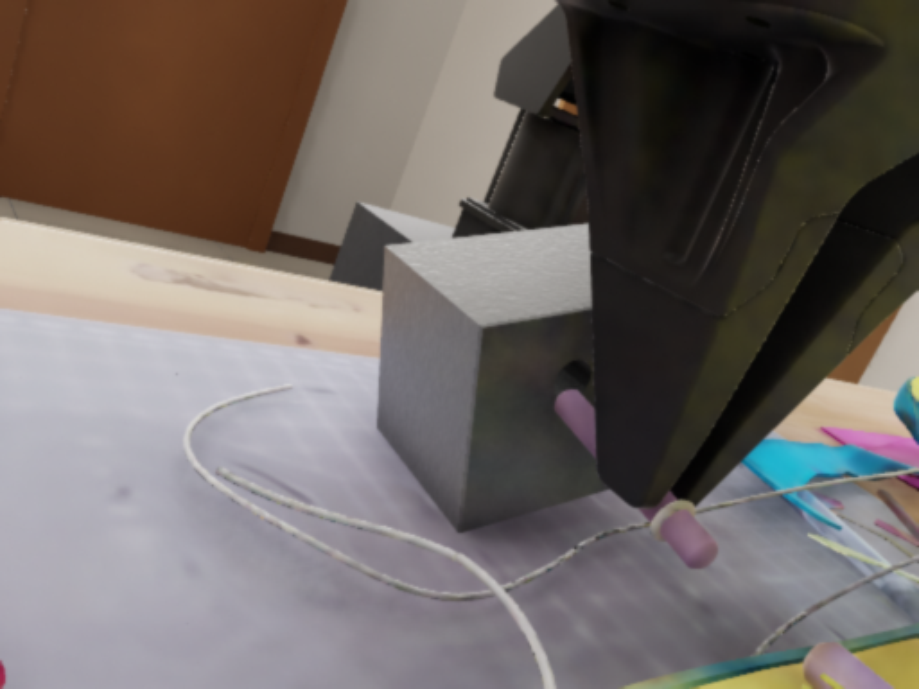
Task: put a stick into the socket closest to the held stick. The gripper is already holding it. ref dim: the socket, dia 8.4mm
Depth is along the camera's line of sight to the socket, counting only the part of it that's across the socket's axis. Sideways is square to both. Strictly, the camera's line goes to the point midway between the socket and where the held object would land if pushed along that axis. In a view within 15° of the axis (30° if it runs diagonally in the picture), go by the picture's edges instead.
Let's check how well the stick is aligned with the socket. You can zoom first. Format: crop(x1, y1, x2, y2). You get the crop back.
crop(440, 290, 620, 470)
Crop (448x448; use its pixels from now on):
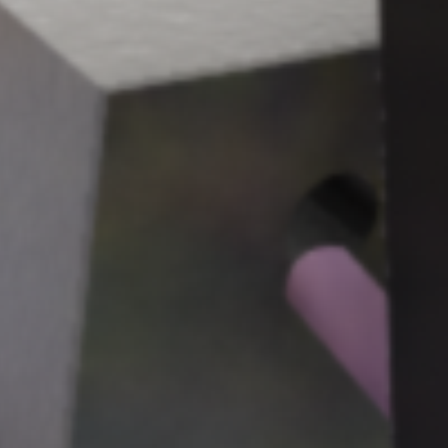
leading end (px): (313, 271)
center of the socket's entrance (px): (332, 223)
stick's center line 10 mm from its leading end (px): (387, 355)
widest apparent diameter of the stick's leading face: 76 px
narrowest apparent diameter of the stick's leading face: 49 px
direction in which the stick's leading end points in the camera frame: [-0.42, -0.53, 0.74]
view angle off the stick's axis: 50 deg
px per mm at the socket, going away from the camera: 9.1
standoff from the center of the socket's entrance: 4.4 mm
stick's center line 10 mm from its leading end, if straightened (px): (396, 341)
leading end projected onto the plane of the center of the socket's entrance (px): (279, 242)
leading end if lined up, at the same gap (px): (366, 251)
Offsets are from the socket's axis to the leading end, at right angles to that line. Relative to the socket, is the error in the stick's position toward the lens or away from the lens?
Toward the lens
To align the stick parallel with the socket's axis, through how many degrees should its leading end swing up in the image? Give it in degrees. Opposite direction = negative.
-7
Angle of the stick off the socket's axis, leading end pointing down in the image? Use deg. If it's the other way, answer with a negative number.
-7
